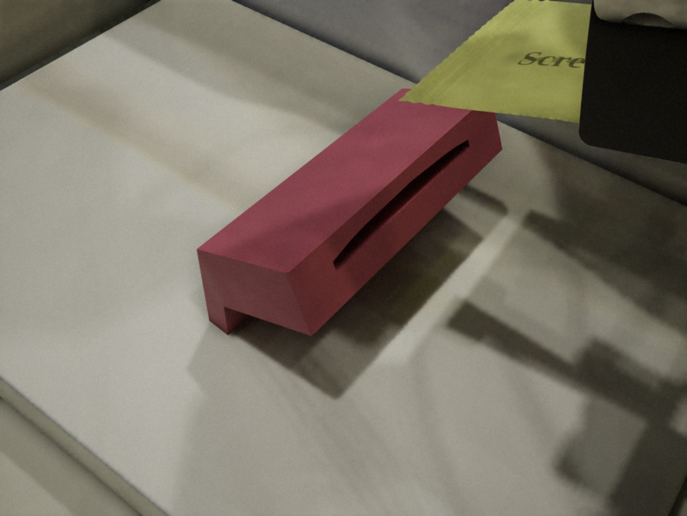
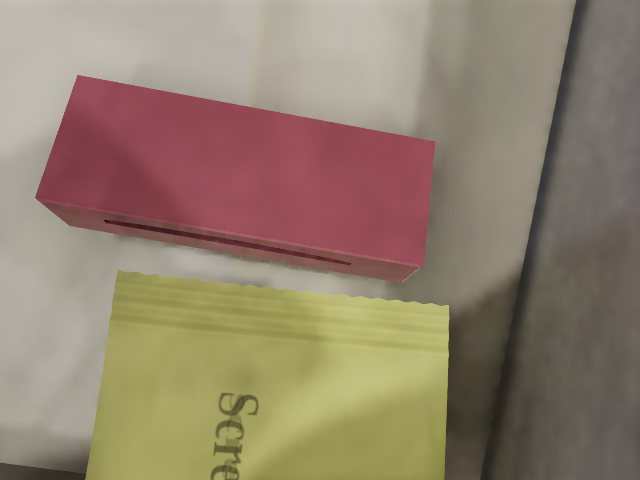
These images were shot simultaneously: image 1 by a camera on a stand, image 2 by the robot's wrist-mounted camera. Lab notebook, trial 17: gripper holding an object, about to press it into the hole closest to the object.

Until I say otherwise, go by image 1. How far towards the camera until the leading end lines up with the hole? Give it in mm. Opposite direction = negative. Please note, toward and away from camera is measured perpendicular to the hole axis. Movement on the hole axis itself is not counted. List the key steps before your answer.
Image 1: leading end at (461, 43), hole at (406, 195)
Image 2: leading end at (287, 286), hole at (228, 241)
Let g be the gap along the axis, d the offset away from image 1's camera, and s the offset downward in image 1
s ≈ -38.2 mm
In image 1 it looks 7.6 mm out along the axis: 0.8 g + 0.6 d + 0.07 s = 7.6
In image 2 it looks 11.4 mm across the axis (right is positive): 0.93 d - 0.38 s = 11.4
Solving: g = 15.4 mm, d = -3.4 mm
Answer: -3.4

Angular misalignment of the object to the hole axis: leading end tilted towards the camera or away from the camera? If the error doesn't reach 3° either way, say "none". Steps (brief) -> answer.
Leading end at (461, 43)
20 mm back along its center line: (541, 53)
If it were straight, that would be at (537, 42)
The difference has a component of 6.1 px away from the camera
At about 2.24 px/mm, that's 6.1 / 2.24 = 2.7 mm
Its back end leans asin(2.7 / 20) = 8° that way, so its leading end points towards the camera
Answer: towards

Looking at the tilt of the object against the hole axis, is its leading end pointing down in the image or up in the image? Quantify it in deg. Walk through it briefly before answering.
Leading end at (461, 43)
20 mm back along its center line: (541, 53)
If it were straight, that would be at (537, 42)
The difference has a component of 10.0 px down in the image
At about 4.67 px/mm, that's 10.0 / 4.67 = 2.1 mm
Its back end leans asin(2.1 / 20) = 6° that way, so its leading end points up in the image
Answer: up, 6°
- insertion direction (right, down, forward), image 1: [-0.73, -0.17, 0.66]
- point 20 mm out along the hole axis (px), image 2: (211, 322)
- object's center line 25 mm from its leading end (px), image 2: (270, 437)
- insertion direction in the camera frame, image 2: [0.15, -0.94, 0.29]
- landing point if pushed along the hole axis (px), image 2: (301, 203)
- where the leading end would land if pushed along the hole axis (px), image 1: (410, 44)

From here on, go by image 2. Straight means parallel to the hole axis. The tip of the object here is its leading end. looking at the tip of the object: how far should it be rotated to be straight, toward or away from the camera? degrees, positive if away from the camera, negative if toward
+9°

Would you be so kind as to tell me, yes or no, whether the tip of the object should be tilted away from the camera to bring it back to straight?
Yes
